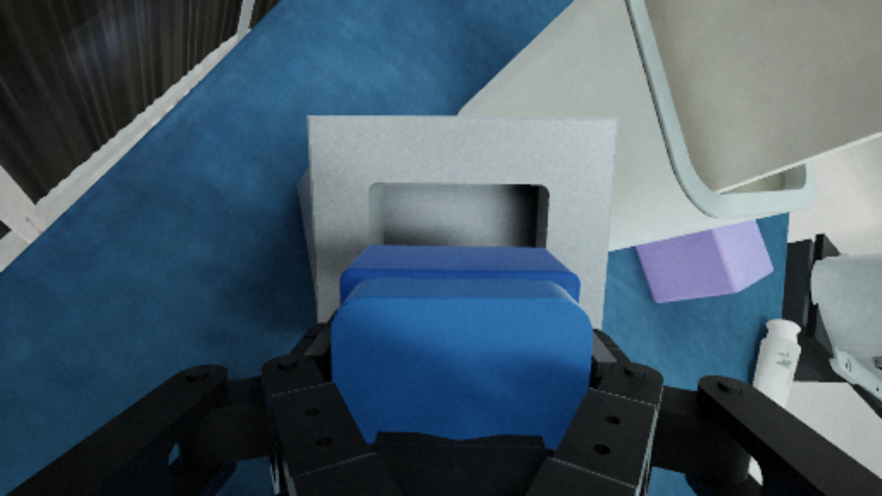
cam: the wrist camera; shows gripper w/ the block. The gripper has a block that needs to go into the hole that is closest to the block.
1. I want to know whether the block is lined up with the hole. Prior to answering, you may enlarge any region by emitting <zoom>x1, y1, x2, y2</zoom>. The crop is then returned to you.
<zoom>270, 106, 660, 496</zoom>
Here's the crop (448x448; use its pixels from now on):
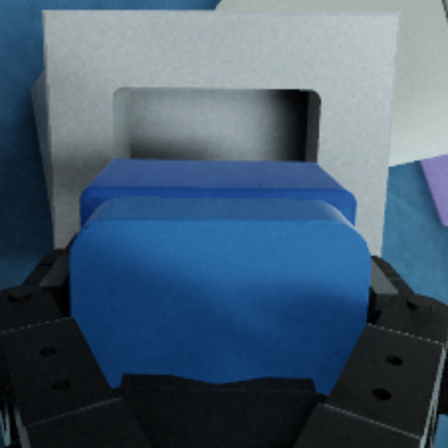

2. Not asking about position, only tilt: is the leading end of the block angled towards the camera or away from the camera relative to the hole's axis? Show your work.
If it were straight, the block would be seen about 23° from end-on
It's seen about 22° from end-on
Its back end leans 23 - 22 = 1° towards the camera, so its leading end points away from the camera
Answer: away

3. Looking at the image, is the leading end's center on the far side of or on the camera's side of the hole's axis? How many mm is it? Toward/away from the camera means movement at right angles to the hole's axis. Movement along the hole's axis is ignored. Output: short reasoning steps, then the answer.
Leading end at (212, 263), hole at (213, 189)
Gap along the axis ≈ 18.1 mm
Pushed straight in, it lands at (214, 242)
Its miss has a component of 52.1 px away from the camera
Scale that way ≈ 2.8 px/mm
Offset = 52.1 / 2.8 = 18.6 mm
Answer: 18.6 mm to the far side

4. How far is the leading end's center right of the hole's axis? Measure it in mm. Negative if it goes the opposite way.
2.6

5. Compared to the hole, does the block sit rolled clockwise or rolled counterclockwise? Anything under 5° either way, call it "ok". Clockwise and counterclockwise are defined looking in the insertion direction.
ok

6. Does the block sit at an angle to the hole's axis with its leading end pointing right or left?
left

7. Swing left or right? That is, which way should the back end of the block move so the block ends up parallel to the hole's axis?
left
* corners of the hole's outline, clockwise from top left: (112, 86), (321, 89), (310, 287), (116, 279)
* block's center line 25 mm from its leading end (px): (214, 298)
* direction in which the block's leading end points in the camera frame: [0.01, -0.19, 0.98]
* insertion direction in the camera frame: [0.07, -0.21, 0.98]
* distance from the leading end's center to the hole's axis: 18.8 mm
